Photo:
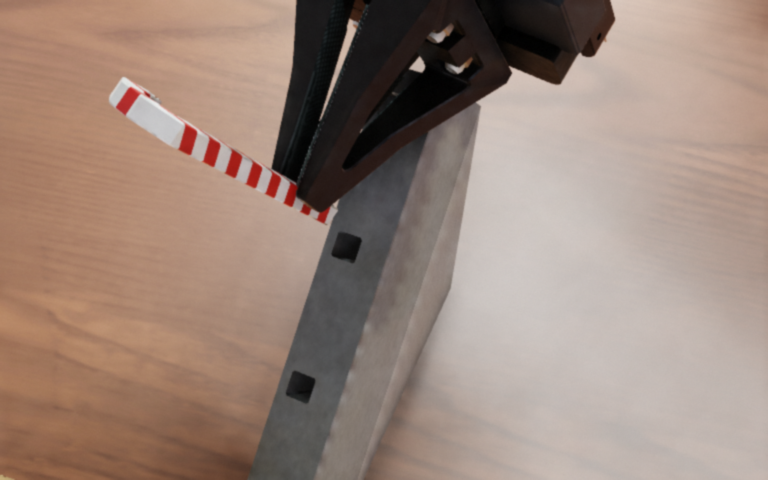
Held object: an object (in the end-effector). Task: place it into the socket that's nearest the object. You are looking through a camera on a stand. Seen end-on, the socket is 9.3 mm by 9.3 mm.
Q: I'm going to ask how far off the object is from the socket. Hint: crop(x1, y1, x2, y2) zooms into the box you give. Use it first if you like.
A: crop(240, 120, 400, 280)
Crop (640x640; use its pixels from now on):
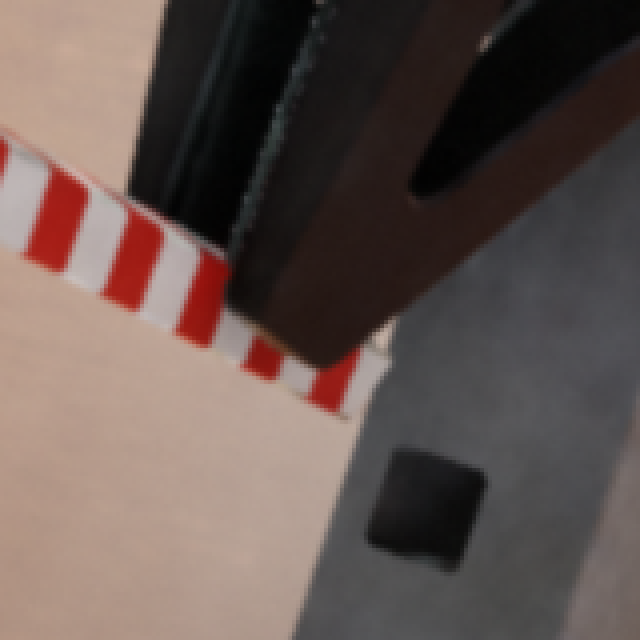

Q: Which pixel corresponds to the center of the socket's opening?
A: [426, 508]

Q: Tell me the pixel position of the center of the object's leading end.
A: [346, 370]

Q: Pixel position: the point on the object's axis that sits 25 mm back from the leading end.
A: [201, 293]

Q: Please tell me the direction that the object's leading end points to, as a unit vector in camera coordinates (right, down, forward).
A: [0.39, 0.21, 0.90]

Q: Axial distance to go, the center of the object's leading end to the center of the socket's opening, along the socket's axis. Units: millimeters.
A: 23.9 mm

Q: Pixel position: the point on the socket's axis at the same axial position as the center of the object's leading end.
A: [313, 485]

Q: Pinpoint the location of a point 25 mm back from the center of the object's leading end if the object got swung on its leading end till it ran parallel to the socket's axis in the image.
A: [213, 334]

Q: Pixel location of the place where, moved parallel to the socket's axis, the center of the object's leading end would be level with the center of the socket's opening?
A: [457, 400]

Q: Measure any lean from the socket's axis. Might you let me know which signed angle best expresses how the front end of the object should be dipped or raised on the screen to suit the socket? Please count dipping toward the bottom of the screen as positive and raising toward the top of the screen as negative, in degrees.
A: -7°

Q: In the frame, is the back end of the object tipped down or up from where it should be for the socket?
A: up

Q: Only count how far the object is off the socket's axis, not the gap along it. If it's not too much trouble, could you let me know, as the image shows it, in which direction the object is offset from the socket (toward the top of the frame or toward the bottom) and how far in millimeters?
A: Toward the top of the frame, 9.7 mm

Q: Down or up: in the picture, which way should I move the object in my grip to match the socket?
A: down

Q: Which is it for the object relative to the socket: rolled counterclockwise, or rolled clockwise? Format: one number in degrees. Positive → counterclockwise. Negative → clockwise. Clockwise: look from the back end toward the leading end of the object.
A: -16

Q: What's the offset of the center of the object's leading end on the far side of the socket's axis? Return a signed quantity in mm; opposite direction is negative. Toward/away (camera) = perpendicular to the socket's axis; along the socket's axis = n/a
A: -0.5

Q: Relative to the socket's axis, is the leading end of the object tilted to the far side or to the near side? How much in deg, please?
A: 4° to the near side

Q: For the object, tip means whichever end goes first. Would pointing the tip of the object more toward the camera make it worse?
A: Yes

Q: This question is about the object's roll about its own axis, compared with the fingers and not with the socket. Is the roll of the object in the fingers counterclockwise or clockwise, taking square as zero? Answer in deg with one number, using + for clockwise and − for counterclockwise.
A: 8
